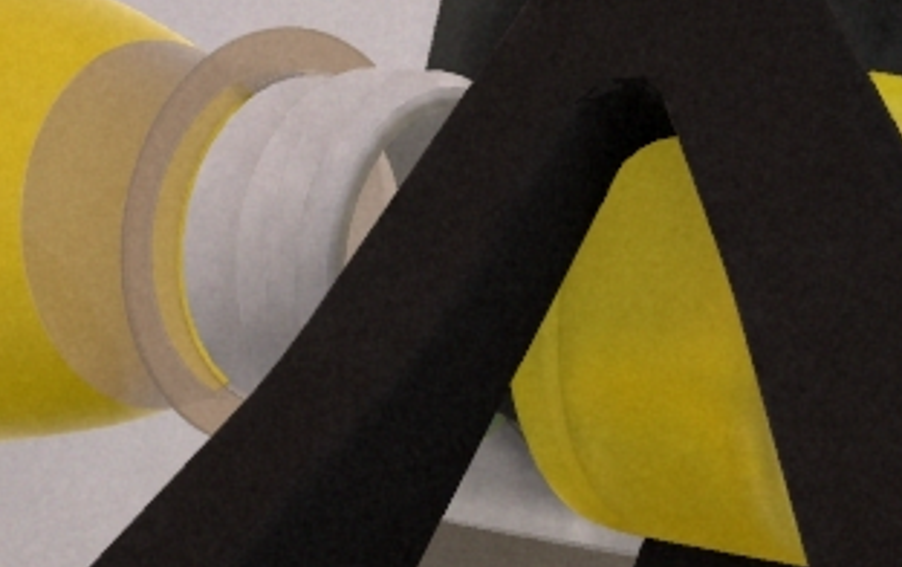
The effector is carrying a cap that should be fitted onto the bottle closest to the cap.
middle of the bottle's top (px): [447, 259]
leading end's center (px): [651, 288]
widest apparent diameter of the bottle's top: 357 px
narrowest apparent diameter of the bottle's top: 226 px
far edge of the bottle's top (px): [552, 272]
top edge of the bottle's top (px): [470, 81]
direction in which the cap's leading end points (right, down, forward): [-0.80, -0.11, 0.59]
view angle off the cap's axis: 56°
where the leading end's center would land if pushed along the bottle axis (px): [425, 259]
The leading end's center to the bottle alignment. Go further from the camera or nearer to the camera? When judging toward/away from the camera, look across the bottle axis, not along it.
further
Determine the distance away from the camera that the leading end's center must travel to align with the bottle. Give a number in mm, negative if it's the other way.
+2.5
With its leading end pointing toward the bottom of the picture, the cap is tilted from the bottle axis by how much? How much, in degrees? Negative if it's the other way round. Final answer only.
-1
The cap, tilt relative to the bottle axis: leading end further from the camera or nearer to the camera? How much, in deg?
further, 1°
